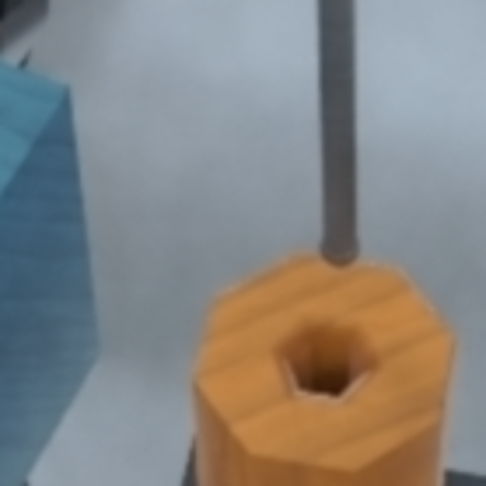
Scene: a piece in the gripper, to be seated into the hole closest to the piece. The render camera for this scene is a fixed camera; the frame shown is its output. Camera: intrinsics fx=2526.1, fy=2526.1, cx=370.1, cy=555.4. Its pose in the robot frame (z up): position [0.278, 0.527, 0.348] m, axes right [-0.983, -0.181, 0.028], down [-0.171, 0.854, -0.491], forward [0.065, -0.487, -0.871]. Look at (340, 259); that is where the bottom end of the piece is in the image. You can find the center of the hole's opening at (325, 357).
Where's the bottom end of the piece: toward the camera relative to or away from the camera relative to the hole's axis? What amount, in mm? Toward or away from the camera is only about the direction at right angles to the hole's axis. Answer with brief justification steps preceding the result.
Bottom at (340, 259), hole at (325, 357)
Gap along the axis ≈ 6.5 mm
Pushed straight in, it lands at (339, 302)
Its miss has a component of 55.2 px away from the camera
Scale that way ≈ 9.37 px/mm
Offset = 55.2 / 9.37 = 5.9 mm
So: Away, 5.9 mm

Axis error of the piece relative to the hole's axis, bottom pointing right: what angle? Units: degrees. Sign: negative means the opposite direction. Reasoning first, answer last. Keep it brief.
Bottom at (340, 259)
30 mm back along its center line: (336, 28)
If it were straight, that would be at (347, 26)
The difference has a component of 10.5 px left
At about 13.12 px/mm, that's 10.5 / 13.12 = 0.8 mm
Its tail end leans asin(0.8 / 30) = 2° that way, so its bottom points right
So: +2

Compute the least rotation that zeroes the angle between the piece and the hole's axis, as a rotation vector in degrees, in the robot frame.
[1, -1, 0]

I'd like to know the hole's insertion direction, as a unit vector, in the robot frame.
[0.00, 0.00, -1.00]

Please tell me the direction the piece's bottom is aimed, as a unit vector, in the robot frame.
[-0.02, -0.01, -1.00]

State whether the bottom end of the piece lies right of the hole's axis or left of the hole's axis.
Right

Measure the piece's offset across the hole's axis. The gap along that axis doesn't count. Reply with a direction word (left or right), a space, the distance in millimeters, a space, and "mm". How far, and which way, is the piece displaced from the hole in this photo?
right 1.1 mm

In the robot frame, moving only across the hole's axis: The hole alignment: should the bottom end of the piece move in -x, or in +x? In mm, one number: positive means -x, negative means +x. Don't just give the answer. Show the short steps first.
Move right ≈ -1.1 mm, along [-0.99, -0.17, 0.00]
Move away from the camera ≈ -5.9 mm, along [0.17, -0.99, 0.00]
x: -1.1 × -0.99 + -5.9 × 0.17 = 0.1 mm
So: -0.1

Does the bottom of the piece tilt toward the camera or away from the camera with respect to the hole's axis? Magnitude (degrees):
Away, 1°
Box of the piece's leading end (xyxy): [320, 242, 360, 276]
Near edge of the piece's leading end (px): (339, 276)
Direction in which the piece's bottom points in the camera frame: [0.00, 0.48, 0.88]
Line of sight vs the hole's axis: 34°
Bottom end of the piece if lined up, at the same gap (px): (326, 315)
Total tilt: 2°
